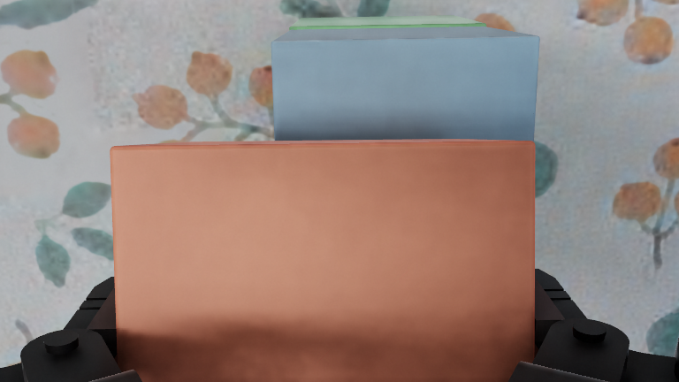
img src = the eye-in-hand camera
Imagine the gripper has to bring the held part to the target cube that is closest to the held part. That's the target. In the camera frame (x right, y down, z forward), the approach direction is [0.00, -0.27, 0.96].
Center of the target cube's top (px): (404, 171)
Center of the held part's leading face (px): (326, 272)
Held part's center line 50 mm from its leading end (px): (328, 320)
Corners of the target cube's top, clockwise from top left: (268, 38), (542, 34), (527, 291), (278, 294)
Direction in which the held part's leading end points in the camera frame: [-0.03, -0.07, 1.00]
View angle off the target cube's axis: 15°

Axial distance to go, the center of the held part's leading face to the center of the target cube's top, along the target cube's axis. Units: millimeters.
Can't tell exactly from nearly end-on: about 0 to 18 mm. A side view would help.
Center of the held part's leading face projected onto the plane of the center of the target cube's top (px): (327, 258)

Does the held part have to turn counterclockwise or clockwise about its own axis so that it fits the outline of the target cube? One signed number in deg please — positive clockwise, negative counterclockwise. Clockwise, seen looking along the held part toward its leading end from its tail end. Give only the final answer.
0

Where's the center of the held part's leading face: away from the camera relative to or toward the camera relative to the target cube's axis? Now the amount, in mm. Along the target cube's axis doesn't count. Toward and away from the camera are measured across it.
Away, 22 mm

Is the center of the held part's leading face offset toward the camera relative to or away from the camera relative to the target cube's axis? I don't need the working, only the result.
Away

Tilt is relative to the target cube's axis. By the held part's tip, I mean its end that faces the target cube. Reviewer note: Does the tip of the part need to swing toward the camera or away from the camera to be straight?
The tip needs to swing 11° toward the camera.

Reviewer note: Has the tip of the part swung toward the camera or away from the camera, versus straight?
The tip has swung 11° away from the camera.

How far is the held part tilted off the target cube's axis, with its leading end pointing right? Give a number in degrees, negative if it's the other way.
-3

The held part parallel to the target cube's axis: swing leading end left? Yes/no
No
